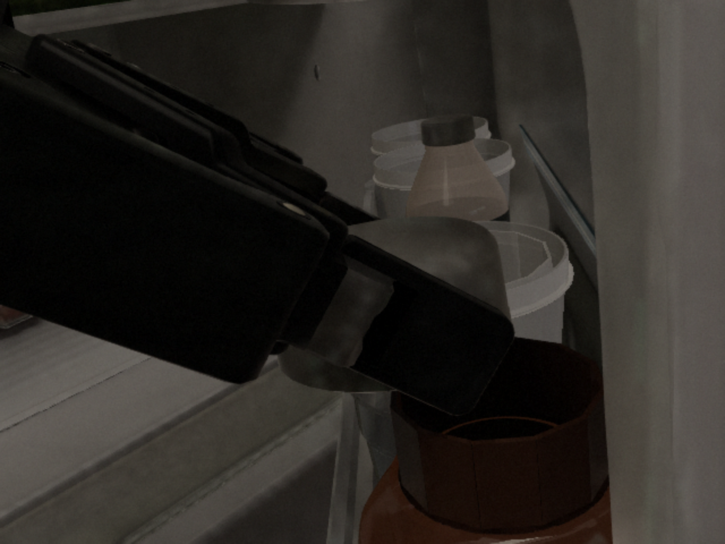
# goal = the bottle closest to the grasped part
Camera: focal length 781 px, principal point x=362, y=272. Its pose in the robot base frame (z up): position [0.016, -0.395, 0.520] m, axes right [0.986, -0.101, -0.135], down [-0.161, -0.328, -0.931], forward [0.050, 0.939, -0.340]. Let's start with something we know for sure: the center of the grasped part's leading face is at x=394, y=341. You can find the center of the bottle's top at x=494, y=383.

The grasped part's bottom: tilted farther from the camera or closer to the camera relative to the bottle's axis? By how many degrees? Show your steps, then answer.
Bottom at x=394, y=341
20 mm back along its center line: x=382, y=258
If it were straight, that would be at x=383, y=260
The difference has a component of 2.0 px farther from the camera
At about 1.5 px/mm, that's 2.0 / 1.5 = 1.3 mm
Its rear end leans asin(1.3 / 20) = 4° that way, so its bottom points closer to the camera
Final answer: closer, 4 degrees
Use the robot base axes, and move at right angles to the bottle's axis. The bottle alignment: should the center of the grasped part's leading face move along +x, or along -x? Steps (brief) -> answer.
Move right ≈ 21.4 mm, along [0.99, -0.15, 0.00]
Move farther from the camera ≈ -8.3 mm, along [0.15, 0.99, 0.00]
x: 21.4 × 0.99 + -8.3 × 0.15 = 19.9 mm
Final answer: +x
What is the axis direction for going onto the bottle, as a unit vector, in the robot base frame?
[0.00, 0.00, -1.00]
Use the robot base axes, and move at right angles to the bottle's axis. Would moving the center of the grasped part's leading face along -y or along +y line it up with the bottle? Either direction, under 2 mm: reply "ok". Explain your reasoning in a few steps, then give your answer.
Move right ≈ 21.4 mm, along [0.99, -0.15, 0.00]
Move farther from the camera ≈ -8.3 mm, along [0.15, 0.99, 0.00]
y: 21.4 × -0.15 + -8.3 × 0.99 = -11.4 mm
Final answer: -y
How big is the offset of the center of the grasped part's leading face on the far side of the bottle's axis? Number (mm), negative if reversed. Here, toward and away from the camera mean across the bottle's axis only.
8.3
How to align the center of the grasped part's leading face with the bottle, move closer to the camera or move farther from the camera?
closer
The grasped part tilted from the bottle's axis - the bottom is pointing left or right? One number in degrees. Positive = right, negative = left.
1
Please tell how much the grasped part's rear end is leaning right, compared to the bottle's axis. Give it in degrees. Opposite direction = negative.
-1
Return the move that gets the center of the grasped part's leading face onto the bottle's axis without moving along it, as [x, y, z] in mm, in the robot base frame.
[19.9, -11.4, 0.0]
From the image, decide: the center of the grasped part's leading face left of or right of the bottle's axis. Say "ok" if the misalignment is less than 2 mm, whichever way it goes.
left
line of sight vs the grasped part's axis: 69 degrees
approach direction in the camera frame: [0.13, 0.93, 0.34]
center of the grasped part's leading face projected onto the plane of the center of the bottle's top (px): x=399, y=375
